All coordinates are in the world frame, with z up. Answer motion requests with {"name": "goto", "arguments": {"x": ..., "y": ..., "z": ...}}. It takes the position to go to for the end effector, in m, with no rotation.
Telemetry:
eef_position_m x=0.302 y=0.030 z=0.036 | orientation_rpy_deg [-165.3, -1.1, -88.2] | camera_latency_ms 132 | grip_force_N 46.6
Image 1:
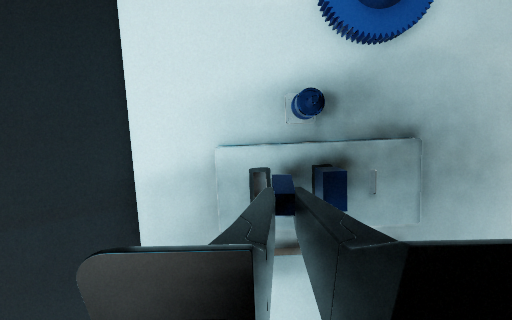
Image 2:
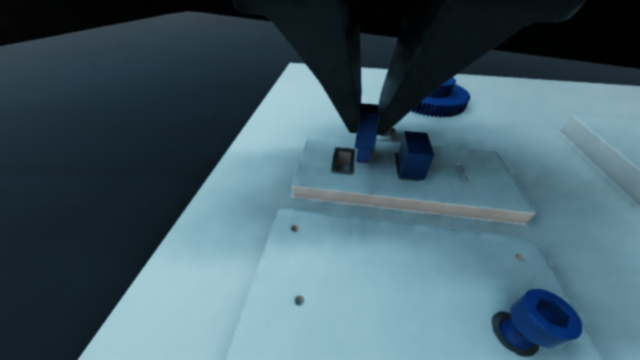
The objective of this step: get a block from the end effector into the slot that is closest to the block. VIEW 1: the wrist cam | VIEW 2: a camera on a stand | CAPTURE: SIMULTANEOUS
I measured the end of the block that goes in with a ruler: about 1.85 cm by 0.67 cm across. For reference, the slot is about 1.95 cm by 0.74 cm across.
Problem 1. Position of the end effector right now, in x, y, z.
x=0.302 y=0.030 z=0.036
